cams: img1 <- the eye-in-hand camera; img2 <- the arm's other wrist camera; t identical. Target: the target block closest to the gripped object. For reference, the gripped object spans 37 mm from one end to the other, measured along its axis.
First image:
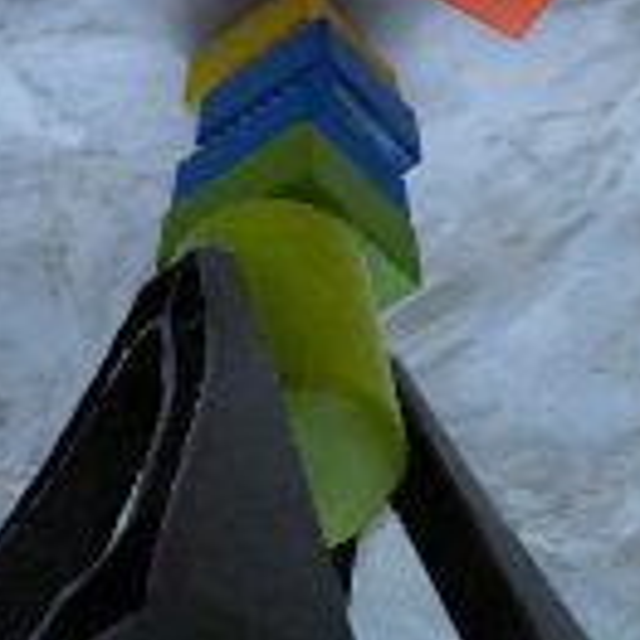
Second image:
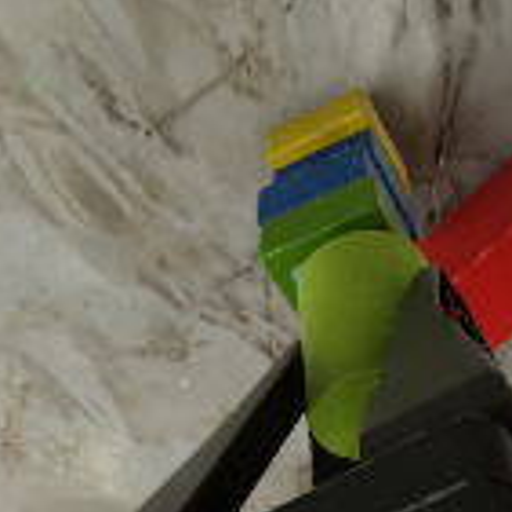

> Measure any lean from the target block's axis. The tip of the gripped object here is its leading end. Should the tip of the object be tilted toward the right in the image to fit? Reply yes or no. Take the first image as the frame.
yes
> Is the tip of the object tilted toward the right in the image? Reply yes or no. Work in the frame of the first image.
no
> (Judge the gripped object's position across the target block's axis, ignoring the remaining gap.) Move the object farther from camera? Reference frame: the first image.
Yes
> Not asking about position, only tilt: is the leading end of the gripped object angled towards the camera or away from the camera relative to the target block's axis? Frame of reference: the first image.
Away
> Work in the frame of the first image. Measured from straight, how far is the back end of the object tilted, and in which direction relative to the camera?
5°, toward the camera
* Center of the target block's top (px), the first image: (291, 281)
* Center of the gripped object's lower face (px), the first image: (267, 278)
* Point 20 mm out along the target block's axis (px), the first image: (289, 384)
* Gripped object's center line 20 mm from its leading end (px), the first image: (277, 373)
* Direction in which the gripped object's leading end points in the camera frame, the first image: [-0.18, -0.44, 0.88]
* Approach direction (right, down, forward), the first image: [-0.09, -0.52, 0.85]
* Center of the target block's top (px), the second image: (344, 280)
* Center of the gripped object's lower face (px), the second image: (363, 279)
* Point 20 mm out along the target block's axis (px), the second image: (348, 340)
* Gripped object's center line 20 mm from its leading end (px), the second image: (375, 348)
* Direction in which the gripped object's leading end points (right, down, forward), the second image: [-0.12, -0.68, 0.72]
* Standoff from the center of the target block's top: 3 mm
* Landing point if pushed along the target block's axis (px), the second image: (362, 271)
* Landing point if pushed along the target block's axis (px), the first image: (268, 264)
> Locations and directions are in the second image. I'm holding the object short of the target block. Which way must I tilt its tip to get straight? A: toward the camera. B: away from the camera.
B
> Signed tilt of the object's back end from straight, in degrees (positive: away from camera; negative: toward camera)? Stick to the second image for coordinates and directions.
+6°
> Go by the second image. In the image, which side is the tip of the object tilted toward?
Left
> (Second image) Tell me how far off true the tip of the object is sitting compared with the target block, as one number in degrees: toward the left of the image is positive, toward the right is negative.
3°
